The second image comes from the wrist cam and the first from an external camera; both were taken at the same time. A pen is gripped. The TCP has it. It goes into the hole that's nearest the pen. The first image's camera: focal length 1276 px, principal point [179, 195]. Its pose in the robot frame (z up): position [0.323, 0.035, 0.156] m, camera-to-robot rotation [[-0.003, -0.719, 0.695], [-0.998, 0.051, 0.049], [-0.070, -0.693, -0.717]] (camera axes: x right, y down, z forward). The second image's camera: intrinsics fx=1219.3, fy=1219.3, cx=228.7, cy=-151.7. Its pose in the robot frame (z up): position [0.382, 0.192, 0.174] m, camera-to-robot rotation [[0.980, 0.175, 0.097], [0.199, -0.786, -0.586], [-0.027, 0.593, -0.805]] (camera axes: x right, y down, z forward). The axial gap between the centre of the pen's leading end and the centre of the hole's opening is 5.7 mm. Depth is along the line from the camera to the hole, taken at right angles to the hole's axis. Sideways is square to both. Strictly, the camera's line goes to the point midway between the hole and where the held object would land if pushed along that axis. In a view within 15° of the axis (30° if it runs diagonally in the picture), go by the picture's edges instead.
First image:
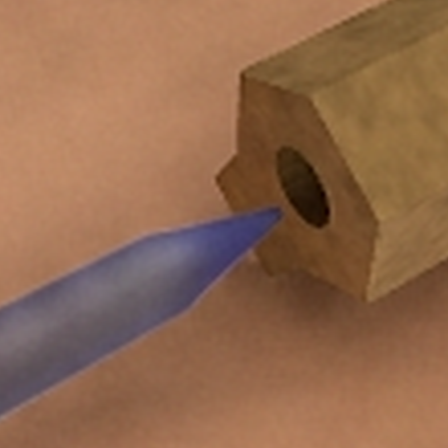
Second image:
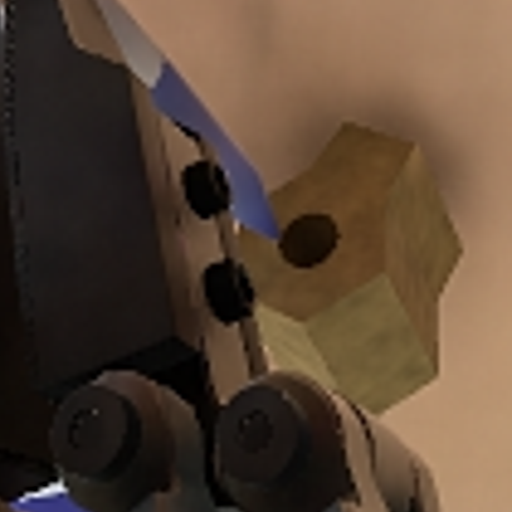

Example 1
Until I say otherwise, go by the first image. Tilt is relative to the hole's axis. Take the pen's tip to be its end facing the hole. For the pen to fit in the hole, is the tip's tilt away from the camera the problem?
Yes

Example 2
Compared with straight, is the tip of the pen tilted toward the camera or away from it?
The tip is tilted 7.9° away from the camera.

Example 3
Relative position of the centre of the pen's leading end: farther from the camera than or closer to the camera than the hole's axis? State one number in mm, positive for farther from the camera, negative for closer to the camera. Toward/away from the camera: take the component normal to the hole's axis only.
-4.1

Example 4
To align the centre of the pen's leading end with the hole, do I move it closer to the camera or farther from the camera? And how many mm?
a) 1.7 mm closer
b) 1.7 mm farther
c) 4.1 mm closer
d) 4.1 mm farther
d

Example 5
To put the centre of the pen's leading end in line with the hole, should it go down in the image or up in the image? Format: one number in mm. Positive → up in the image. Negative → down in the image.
1.3

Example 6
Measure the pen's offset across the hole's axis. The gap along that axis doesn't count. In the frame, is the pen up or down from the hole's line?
It's down from the line in the frame.

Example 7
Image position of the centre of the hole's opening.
[301, 187]

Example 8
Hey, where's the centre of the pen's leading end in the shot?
[279, 212]

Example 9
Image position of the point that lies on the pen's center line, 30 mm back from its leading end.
[48, 336]

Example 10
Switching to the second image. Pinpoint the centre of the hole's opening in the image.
[308, 240]

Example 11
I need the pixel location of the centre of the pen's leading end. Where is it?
[276, 236]

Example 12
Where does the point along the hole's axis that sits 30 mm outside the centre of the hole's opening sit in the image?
[243, 123]

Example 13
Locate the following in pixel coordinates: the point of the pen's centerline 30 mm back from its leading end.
[190, 139]

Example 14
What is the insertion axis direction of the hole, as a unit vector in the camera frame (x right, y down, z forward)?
[0.36, 0.76, 0.55]

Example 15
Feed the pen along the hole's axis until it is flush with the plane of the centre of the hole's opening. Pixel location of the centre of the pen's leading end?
[288, 256]

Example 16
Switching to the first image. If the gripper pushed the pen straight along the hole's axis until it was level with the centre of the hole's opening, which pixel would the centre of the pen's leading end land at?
[320, 190]
